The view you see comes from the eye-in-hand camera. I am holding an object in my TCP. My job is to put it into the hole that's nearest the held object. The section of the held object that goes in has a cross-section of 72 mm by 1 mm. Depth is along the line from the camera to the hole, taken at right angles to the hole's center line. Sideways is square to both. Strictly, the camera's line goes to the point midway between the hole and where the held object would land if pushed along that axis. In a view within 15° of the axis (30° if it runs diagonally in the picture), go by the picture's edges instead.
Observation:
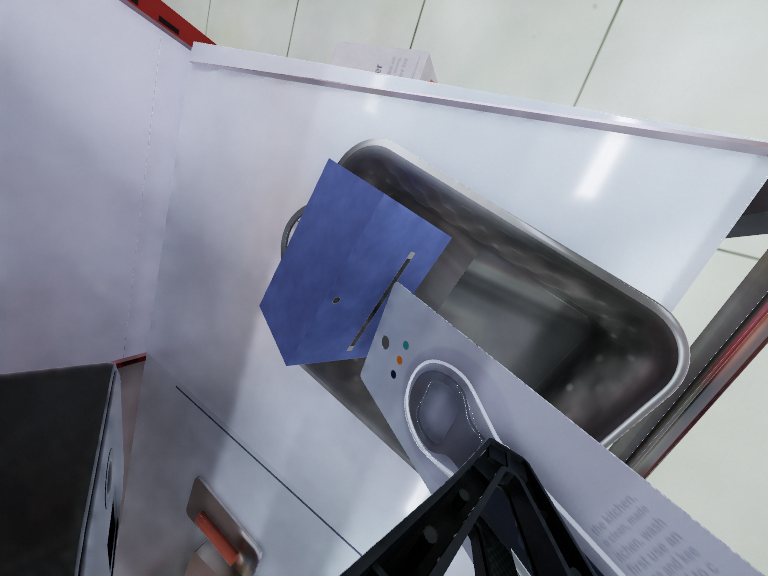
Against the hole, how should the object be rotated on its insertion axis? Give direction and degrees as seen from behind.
Clockwise 10°

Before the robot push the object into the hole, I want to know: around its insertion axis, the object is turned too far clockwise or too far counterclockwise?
Too far counterclockwise

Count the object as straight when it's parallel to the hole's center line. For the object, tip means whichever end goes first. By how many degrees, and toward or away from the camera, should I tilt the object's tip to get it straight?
13 degrees, toward the camera.

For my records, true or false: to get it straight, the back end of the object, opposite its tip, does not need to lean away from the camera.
False

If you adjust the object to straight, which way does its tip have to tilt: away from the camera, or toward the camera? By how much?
Toward the camera, 13 degrees

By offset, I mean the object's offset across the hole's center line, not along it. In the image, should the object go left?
No
